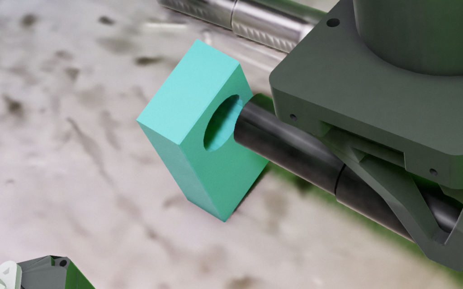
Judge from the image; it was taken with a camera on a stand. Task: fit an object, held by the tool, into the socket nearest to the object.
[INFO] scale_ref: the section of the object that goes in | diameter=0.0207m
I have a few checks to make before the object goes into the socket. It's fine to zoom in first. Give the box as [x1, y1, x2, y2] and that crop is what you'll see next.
[150, 0, 430, 280]
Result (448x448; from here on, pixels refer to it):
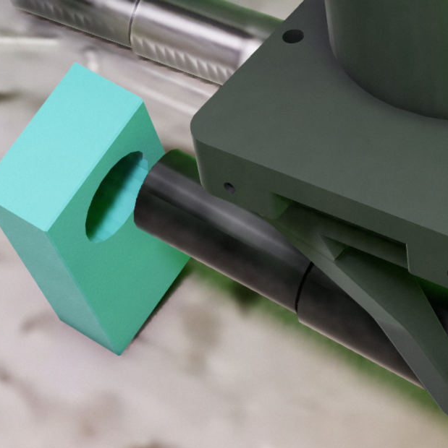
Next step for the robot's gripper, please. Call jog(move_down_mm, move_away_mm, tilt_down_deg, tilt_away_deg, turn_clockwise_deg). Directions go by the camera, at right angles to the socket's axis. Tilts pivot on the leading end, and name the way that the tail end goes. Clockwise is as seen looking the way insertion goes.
jog(6.6, 2.4, 2, 0, 0)
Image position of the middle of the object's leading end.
(157, 187)
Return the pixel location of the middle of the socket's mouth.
(117, 197)
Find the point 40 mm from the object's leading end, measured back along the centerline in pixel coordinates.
(301, 264)
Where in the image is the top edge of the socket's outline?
(142, 152)
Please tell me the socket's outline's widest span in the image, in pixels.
103 px
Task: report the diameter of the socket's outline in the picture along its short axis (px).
42 px
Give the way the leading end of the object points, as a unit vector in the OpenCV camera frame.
[-0.81, -0.44, 0.39]
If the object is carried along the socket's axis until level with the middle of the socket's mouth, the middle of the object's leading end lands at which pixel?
(127, 171)
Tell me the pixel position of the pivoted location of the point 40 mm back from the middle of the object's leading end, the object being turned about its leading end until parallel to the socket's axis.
(299, 268)
